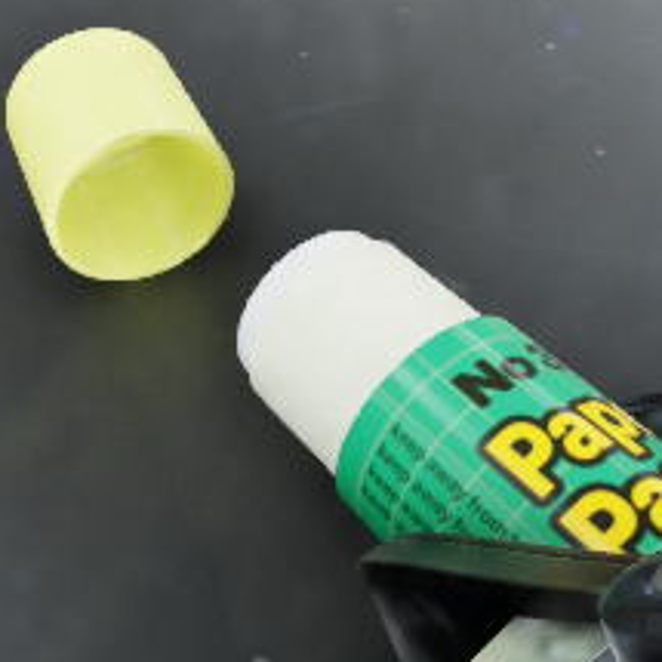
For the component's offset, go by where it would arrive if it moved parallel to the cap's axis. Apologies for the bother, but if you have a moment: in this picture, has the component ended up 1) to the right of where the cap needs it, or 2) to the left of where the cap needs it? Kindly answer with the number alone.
1
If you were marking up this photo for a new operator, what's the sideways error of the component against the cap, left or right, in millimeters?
Right, 14.4 mm
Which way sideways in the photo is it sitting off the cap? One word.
right
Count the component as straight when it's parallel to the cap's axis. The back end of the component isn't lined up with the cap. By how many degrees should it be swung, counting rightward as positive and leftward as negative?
-13.6°
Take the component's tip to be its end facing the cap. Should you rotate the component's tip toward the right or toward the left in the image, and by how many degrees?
Toward the right, 13.6°
